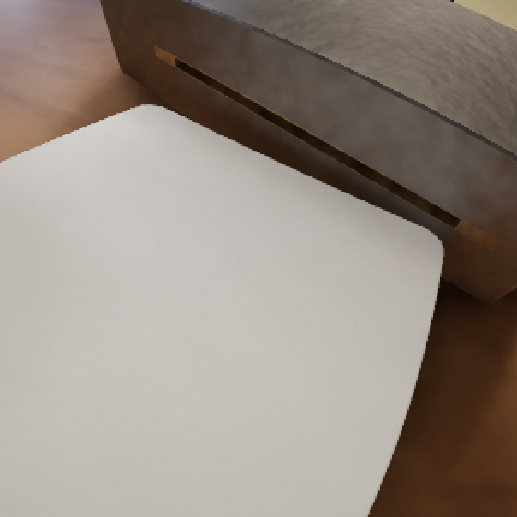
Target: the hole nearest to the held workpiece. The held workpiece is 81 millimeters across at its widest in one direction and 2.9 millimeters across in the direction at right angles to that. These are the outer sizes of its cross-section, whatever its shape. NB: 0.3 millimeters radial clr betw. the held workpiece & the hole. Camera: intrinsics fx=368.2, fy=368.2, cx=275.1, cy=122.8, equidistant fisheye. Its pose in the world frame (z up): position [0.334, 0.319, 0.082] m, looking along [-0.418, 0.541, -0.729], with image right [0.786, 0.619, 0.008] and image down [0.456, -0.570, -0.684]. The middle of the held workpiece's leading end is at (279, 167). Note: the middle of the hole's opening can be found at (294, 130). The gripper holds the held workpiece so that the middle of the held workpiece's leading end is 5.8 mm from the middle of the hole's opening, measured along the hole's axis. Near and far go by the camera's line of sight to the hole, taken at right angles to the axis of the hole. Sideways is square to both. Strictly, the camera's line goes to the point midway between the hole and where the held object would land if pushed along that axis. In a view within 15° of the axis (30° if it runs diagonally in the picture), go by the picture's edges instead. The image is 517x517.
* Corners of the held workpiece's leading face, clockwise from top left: (159, 104), (434, 230), (429, 240), (158, 113)
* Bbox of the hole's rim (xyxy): [173, 56, 463, 229]
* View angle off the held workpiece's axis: 37°
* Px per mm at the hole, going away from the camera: 2.5
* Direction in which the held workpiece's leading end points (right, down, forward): [0.46, -0.30, 0.83]
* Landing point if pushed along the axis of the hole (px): (294, 151)
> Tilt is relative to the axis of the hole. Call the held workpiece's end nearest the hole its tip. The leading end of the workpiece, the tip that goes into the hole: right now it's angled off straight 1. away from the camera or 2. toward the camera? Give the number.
1
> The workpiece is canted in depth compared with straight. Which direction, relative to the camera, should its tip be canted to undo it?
Toward the camera
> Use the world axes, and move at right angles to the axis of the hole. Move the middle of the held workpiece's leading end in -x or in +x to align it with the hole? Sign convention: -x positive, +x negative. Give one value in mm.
0.4
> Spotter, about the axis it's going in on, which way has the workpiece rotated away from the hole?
Counterclockwise
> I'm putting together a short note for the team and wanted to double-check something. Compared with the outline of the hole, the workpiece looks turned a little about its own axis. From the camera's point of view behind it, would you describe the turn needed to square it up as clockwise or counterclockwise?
Clockwise
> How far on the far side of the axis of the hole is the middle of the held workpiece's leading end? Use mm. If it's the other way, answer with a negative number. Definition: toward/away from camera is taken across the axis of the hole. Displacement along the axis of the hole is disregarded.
6.5
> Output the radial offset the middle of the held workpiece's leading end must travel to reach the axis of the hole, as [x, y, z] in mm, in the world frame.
[-0.4, 0.0, 7.4]
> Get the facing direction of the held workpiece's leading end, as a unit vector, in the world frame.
[-0.12, 0.91, -0.40]
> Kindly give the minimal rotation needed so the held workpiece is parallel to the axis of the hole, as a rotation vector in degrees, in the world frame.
[23, 0, -7]
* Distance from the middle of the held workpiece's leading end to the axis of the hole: 7.4 mm
